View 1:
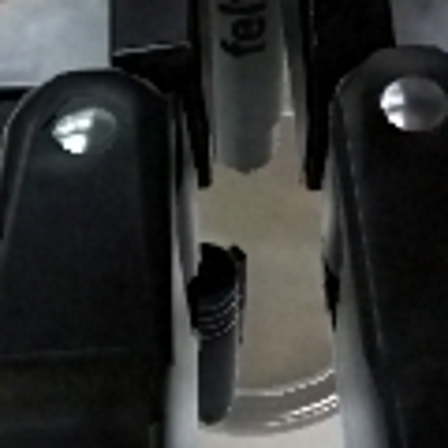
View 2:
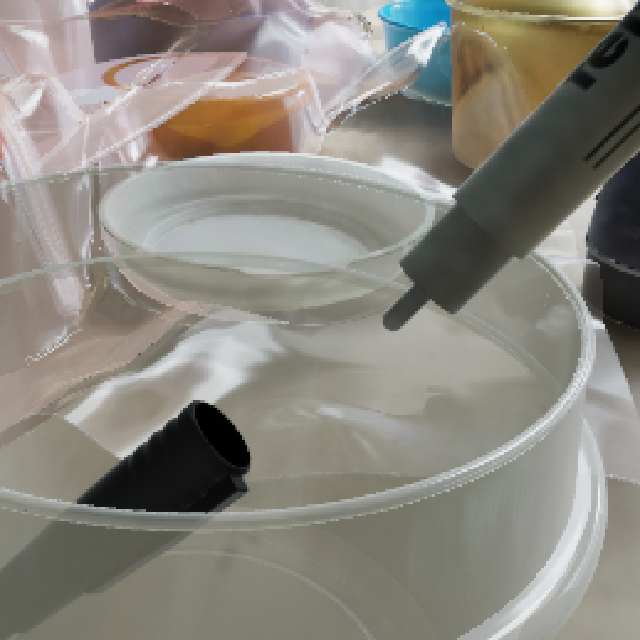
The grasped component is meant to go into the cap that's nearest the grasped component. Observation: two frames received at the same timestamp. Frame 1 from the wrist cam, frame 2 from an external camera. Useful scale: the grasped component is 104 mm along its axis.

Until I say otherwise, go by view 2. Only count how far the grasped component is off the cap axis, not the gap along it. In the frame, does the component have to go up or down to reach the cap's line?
It has to go up in the frame.
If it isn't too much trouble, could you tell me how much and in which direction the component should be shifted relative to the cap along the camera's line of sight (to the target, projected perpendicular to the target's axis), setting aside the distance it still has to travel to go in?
7.4 mm away from the camera
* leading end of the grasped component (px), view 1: [246, 171]
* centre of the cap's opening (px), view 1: [202, 270]
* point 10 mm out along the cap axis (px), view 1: [200, 236]
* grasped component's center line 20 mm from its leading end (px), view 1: [243, 90]
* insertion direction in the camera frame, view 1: [-0.05, 0.67, 0.74]
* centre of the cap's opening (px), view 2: [222, 434]
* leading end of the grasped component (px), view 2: [385, 328]
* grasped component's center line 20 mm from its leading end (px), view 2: [506, 208]
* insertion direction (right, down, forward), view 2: [-0.72, 0.63, 0.29]
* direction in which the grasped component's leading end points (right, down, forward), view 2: [-0.64, 0.70, 0.32]
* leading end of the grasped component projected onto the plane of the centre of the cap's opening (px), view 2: [216, 462]
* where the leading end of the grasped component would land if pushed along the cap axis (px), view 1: [247, 277]
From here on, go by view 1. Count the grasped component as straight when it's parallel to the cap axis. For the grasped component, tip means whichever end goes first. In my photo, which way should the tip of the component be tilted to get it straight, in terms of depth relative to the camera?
Toward the camera
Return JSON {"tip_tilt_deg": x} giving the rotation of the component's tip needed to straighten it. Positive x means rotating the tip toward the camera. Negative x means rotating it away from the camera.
{"tip_tilt_deg": 7}
